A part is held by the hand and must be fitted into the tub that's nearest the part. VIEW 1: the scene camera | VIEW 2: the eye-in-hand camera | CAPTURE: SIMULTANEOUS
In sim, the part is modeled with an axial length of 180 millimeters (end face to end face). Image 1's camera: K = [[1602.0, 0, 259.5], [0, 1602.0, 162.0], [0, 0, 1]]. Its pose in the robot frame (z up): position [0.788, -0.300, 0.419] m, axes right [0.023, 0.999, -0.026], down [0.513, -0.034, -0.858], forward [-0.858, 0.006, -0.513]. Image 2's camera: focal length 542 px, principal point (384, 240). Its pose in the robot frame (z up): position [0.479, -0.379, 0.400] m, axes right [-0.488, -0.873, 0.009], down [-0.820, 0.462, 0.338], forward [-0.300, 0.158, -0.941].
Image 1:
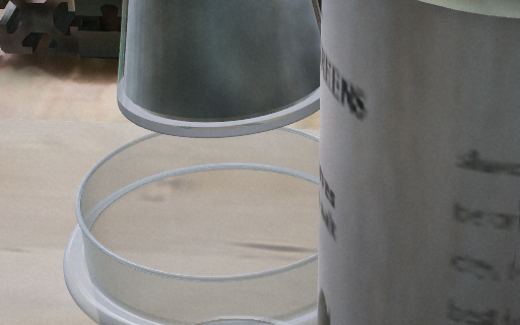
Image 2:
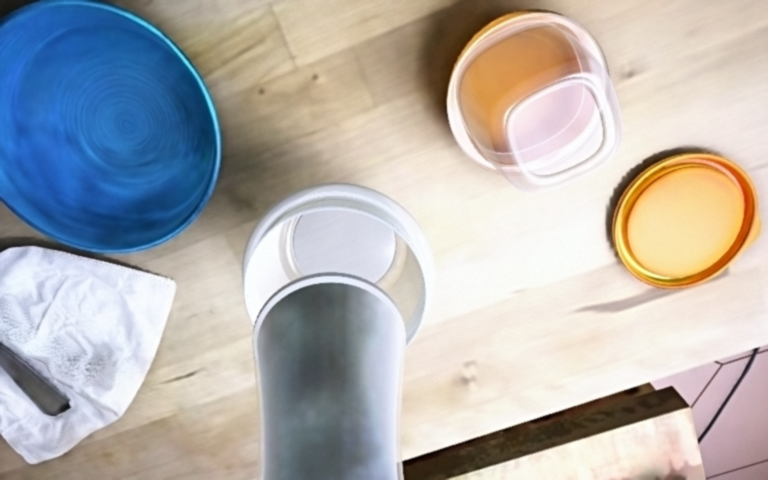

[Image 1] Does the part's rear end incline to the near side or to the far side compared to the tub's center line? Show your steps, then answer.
Leading end at (227, 92)
20 mm back along its center line: (220, 26)
If it were straight, that would be at (224, 28)
The difference has a component of 2.7 px to the far side
At about 1.59 px/mm, that's 2.7 / 1.59 = 1.7 mm
Its rear end leans asin(1.7 / 20) = 5° that way, so its leading end points to the near side
Answer: far side
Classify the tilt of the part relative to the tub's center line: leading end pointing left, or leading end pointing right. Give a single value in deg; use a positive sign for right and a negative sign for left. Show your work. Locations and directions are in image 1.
Leading end at (227, 92)
20 mm back along its center line: (220, 26)
If it were straight, that would be at (224, 28)
The difference has a component of 3.6 px left
At about 3.62 px/mm, that's 3.6 / 3.62 = 1.0 mm
Its rear end leans asin(1.0 / 20) = 3° that way, so its leading end points right
Answer: 3
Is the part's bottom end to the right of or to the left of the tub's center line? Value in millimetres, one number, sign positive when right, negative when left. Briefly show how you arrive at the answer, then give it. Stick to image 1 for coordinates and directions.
Leading end at (227, 92), tub at (223, 193)
Gap along the axis ≈ 31.1 mm
Pushed straight in, it lands at (231, 185)
Its miss has a component of 8.4 px right
Scale that way ≈ 3.44 px/mm
Offset = 8.4 / 3.44 = 2.4 mm
Answer: 2.4
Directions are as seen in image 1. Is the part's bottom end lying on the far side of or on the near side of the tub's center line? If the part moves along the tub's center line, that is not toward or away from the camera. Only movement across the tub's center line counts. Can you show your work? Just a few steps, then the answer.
Image 1: leading end at (227, 92), tub at (223, 193)
Image 2: leading end at (330, 339), tub at (335, 296)
Let g be the gap along the axis, d the offset away from image 1's camera, and s the offset to the right in image 1
s ≈ 2.4 mm
In image 1 it looks 28.5 mm out along the axis: 0.85 g + 0.53 d = 28.5
In image 2 it looks 0.8 mm across the axis (right is positive): 0.65 d - 0.76 s = 0.8
Solving: g = 31.0 mm, d = 4.0 mm
Answer: far side
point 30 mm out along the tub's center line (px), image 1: (219, 102)
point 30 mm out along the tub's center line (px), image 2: (330, 328)
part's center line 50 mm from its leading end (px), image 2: (330, 424)
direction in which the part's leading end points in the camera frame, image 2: [-0.10, -0.38, 0.92]
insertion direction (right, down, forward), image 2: [-0.01, -0.34, 0.94]
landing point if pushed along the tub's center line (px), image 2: (335, 305)
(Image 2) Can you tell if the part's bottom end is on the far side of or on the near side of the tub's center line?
far side
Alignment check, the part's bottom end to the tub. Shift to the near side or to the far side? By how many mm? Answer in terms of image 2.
near side, 4.6 mm
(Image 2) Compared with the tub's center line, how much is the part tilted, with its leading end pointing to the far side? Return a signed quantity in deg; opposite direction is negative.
-2
